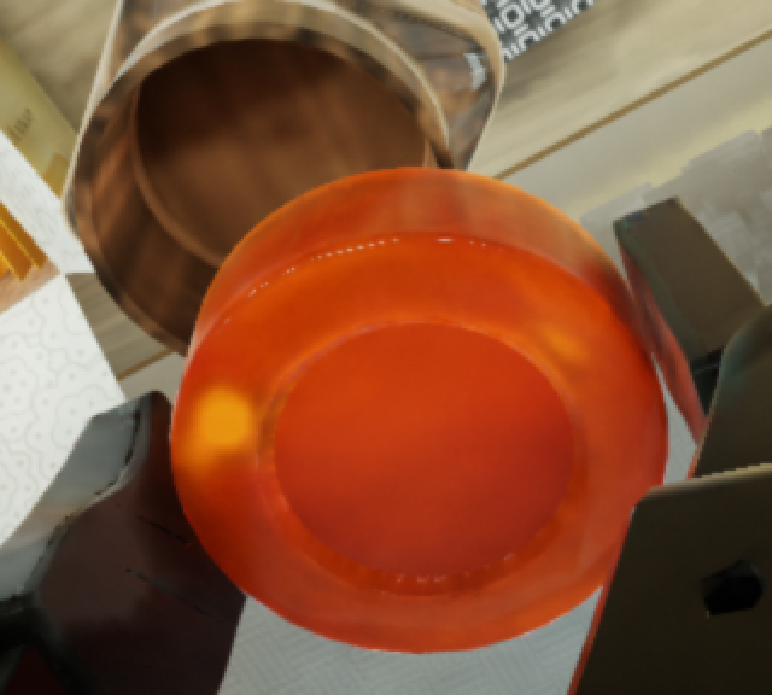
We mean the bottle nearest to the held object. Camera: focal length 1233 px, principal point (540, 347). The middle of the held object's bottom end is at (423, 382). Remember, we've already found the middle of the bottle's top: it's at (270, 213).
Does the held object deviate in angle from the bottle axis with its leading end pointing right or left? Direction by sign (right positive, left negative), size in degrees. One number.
3
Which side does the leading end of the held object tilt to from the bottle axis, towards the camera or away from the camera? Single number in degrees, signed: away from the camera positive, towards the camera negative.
-1
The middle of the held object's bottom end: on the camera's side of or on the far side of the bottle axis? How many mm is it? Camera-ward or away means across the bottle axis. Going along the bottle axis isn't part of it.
far side, 13.4 mm
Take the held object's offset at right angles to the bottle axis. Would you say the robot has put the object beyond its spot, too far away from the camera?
Yes
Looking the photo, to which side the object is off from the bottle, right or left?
Right
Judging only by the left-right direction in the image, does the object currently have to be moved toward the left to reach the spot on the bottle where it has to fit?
Yes
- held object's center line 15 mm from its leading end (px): (424, 463)
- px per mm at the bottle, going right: 10.3
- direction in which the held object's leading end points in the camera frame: [-0.09, -0.45, 0.89]
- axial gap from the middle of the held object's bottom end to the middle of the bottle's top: 10.1 mm
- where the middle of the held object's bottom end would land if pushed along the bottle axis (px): (419, 338)
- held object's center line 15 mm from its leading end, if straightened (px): (432, 460)
